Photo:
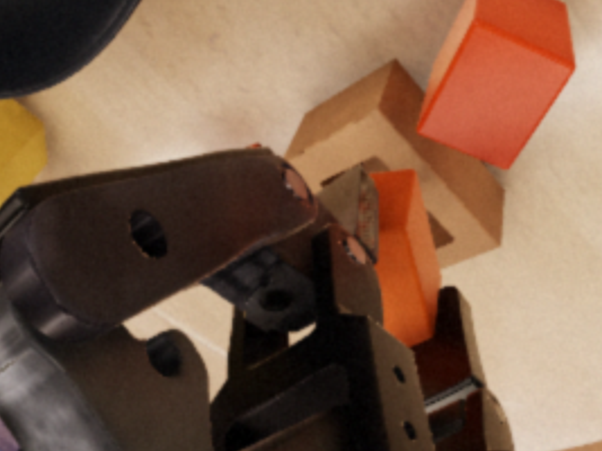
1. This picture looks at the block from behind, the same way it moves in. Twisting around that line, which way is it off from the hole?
Clockwise.
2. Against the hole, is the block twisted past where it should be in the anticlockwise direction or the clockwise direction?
clockwise
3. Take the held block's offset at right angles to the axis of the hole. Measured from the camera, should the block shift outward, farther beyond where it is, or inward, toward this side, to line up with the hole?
Outward
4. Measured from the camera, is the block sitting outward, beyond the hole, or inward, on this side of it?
Inward
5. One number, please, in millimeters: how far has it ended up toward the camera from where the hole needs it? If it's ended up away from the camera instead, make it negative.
+16 mm
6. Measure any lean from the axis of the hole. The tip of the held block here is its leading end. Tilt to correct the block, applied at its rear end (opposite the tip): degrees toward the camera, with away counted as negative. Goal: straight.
-12°
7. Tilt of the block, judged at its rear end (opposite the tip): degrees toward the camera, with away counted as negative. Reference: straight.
12°
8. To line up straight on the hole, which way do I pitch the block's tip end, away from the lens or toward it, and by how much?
Toward the lens, 12°
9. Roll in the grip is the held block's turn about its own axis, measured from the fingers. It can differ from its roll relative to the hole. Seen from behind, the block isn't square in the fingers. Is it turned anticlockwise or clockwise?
clockwise
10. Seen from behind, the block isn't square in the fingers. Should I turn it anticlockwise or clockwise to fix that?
anticlockwise
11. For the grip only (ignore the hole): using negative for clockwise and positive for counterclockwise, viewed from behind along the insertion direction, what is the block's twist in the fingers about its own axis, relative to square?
-21°
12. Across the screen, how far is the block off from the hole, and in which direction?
3 mm to the right
